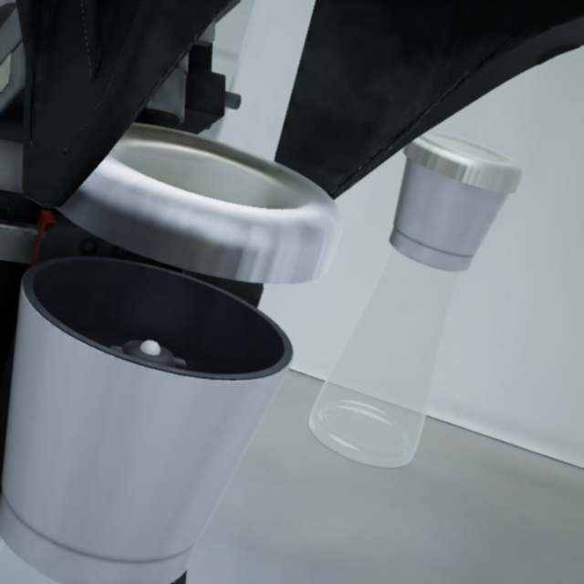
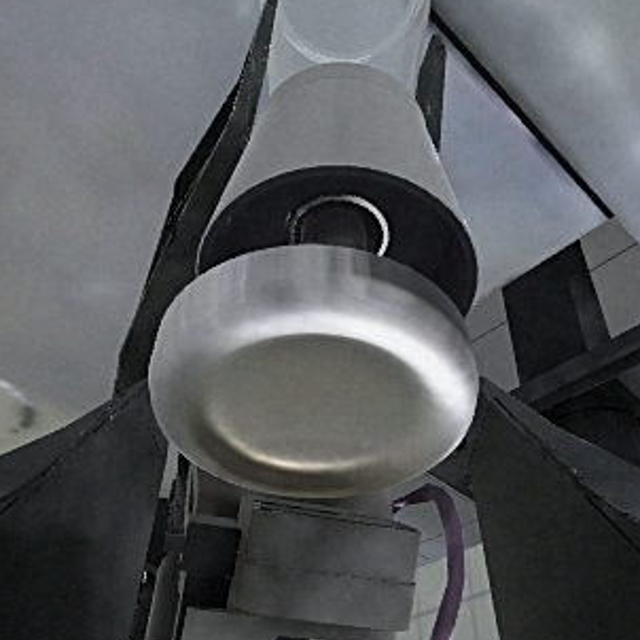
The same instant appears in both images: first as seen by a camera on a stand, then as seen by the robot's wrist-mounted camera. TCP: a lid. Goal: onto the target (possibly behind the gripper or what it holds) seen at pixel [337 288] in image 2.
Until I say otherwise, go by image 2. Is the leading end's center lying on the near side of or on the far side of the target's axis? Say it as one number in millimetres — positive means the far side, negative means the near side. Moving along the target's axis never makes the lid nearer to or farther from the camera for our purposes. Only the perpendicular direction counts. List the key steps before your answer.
Image 2: leading end at (314, 369), target at (337, 288)
Image 1: leading end at (190, 222), target at (161, 312)
Let g be the gap along the axis, d the offset away from image 2's camera, and s the offset to the right in image 2
s ≈ -4.2 mm
In image 2 it looks 16.8 mm out along the axis: 0.67 g + 0.75 d + 0.01 s = 16.8
In image 1 it looks 21.0 mm out along the axis: 0.94 g + 0.28 d - 0.21 s = 21.0
Solving: g = 20.0 mm, d = 4.5 mm
=> 4.5
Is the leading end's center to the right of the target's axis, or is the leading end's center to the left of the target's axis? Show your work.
Leading end at (314, 369), target at (337, 288)
Gap along the axis ≈ 20.1 mm
Pushed straight on, it lands at (317, 302)
Its miss has a component of 18.7 px left
Scale that way ≈ 4.49 px/mm
Offset = 18.7 / 4.49 = 4.2 mm
=> Left
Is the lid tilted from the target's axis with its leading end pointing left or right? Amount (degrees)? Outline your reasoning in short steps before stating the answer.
Leading end at (314, 369)
10 mm back along its center line: (313, 407)
If it were straight, that would be at (312, 407)
The difference has a component of 1.0 px right
At about 5.06 px/mm, that's 1.0 / 5.06 = 0.2 mm
Its rear end leans asin(0.2 / 10) = 1° that way, so its leading end points left
=> 1° left
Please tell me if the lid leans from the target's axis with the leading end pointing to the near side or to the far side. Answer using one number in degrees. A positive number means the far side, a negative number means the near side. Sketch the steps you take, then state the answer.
If it were straight, the lid would be seen about 48° from end-on
It's seen about 48° from end-on
Its rear end leans 48 - 48 = 0°
=> 0
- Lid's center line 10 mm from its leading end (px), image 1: (203, 179)
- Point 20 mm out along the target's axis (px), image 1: (186, 229)
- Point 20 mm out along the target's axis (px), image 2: (335, 354)
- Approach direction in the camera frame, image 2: [0.04, -0.76, 0.65]
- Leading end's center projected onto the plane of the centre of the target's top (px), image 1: (166, 304)
